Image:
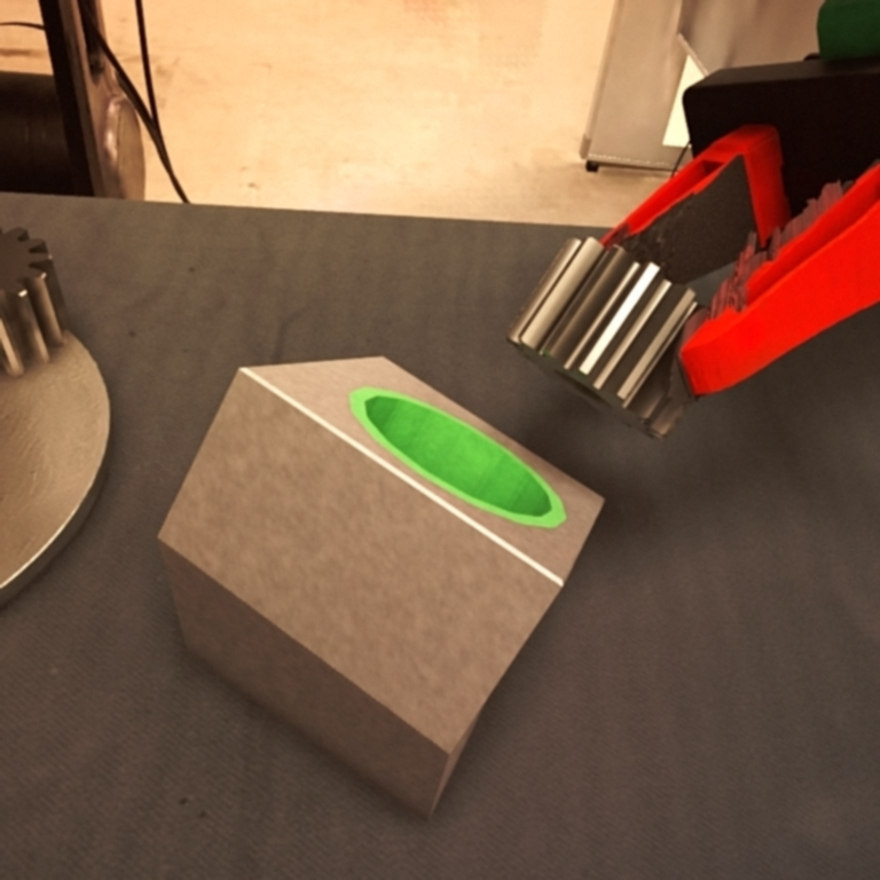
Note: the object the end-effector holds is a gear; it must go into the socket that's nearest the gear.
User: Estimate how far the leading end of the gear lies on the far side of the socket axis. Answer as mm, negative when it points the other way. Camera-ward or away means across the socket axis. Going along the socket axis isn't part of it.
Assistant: 20.7

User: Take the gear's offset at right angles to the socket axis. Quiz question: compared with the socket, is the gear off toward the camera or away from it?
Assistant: Away from it

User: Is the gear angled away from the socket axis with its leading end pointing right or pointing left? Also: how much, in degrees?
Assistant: 3° left

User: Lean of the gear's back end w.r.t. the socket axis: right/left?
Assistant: right

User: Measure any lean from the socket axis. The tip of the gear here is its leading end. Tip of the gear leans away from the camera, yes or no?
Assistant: No

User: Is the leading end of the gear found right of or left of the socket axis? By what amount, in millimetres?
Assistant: 15.4 mm right

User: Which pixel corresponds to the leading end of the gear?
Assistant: x=583, y=389

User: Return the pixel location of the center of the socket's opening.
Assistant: x=459, y=452

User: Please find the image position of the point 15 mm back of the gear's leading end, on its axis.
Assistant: x=621, y=332

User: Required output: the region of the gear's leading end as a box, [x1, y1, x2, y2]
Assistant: [504, 336, 665, 442]

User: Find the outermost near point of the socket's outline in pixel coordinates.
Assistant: x=437, y=478

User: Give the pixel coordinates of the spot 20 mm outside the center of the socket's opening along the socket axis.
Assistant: x=508, y=369

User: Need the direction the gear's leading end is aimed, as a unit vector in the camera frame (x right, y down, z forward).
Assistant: [-0.56, 0.83, 0.04]

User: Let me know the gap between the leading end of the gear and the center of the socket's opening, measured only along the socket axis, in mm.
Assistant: 21.6

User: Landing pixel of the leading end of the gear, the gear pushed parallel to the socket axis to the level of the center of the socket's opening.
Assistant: x=532, y=469
